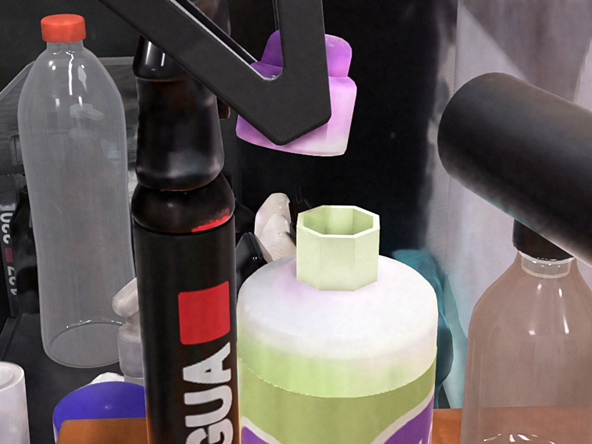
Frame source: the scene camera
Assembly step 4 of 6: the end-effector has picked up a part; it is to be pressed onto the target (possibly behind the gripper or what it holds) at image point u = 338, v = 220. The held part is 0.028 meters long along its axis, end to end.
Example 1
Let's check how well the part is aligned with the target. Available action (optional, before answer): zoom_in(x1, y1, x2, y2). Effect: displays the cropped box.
zoom_in(170, 0, 460, 290)
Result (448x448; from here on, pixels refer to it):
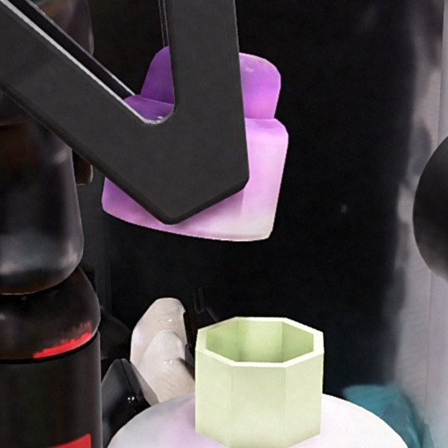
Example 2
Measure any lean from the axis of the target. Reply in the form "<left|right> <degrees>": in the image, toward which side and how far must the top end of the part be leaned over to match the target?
left 10
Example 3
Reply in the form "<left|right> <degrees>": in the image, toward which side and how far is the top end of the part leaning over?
right 10
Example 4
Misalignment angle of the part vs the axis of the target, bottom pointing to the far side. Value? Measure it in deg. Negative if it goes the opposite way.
-11
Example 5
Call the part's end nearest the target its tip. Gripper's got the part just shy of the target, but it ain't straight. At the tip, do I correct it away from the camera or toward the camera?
Away
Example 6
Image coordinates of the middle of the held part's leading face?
[185, 223]
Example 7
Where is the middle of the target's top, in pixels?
[259, 340]
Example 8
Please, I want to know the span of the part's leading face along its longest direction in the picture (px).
172
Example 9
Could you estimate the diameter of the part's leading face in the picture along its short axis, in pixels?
24
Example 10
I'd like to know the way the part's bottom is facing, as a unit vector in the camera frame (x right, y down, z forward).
[-0.17, 0.96, 0.21]
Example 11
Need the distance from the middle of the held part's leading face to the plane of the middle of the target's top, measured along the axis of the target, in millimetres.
20.5
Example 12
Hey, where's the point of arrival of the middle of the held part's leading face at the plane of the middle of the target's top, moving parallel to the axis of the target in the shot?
[186, 341]
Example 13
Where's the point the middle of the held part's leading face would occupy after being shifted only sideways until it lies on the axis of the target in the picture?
[261, 222]
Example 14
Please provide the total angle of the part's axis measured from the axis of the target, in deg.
15
